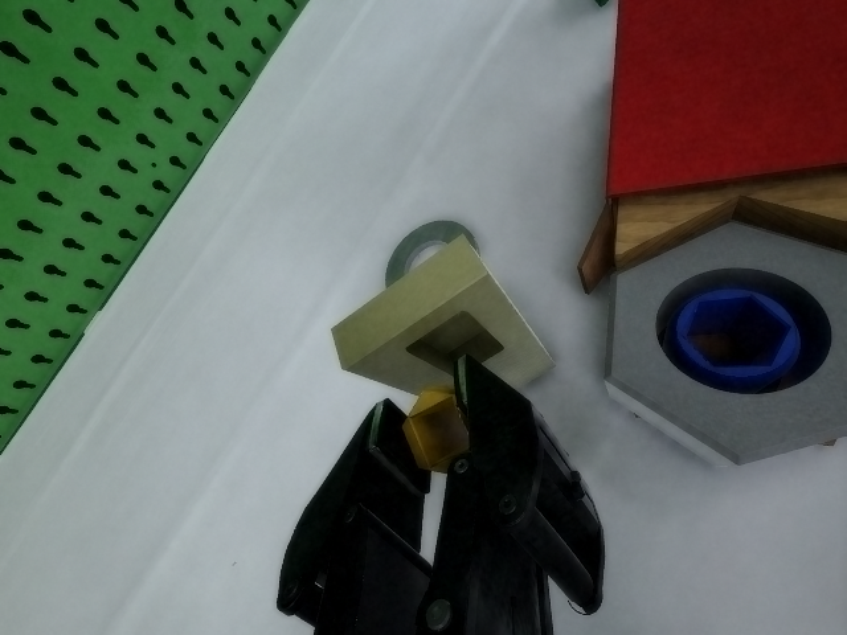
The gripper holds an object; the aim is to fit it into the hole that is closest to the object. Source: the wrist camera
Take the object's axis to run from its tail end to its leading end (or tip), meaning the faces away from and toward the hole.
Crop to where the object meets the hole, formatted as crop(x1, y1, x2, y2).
crop(260, 190, 570, 500)
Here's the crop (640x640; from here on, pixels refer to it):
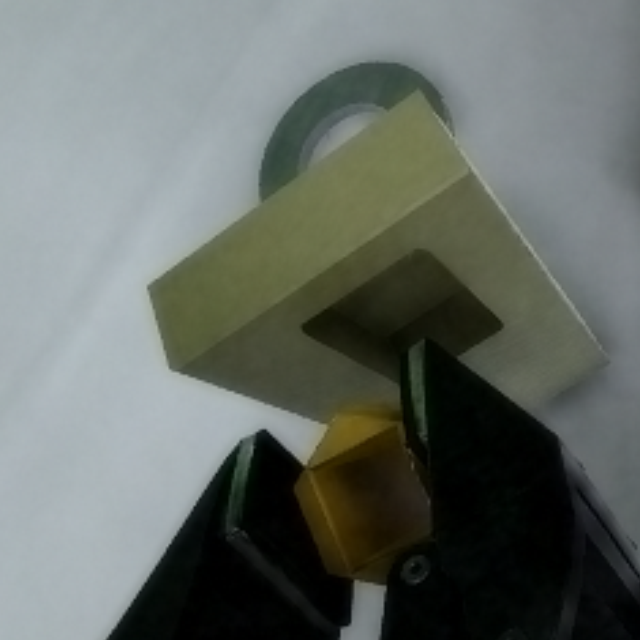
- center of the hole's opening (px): (412, 327)
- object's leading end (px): (385, 402)
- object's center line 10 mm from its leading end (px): (409, 453)
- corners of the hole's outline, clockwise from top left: (295, 328), (422, 244), (506, 326), (405, 388)
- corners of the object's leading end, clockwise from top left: (318, 417), (347, 401), (435, 392), (413, 403)
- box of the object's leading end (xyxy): [318, 392, 435, 417]
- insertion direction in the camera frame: [-0.35, -0.76, 0.54]
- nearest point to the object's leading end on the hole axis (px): (441, 384)
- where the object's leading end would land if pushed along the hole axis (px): (359, 343)
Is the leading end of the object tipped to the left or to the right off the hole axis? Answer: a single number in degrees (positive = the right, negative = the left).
-0.2
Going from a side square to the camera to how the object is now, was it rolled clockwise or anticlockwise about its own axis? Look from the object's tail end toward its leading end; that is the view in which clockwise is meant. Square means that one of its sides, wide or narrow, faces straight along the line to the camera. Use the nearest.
anticlockwise
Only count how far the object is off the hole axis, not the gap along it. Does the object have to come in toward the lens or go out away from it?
out
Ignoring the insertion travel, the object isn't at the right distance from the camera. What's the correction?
Move it farther from the camera.
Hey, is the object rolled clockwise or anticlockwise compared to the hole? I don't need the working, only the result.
anticlockwise
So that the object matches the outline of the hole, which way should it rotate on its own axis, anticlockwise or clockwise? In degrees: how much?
clockwise, 1.9°
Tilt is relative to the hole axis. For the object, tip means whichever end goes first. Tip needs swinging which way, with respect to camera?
Away from the camera.
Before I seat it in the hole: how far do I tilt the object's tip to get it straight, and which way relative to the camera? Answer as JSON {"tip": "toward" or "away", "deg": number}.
{"tip": "away", "deg": 14.9}
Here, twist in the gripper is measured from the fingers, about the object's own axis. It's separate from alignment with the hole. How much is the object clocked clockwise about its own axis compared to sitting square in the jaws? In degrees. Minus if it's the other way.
0.4
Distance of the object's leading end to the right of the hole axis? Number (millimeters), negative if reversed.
-11.0
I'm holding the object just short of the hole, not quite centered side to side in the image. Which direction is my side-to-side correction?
Rightward.
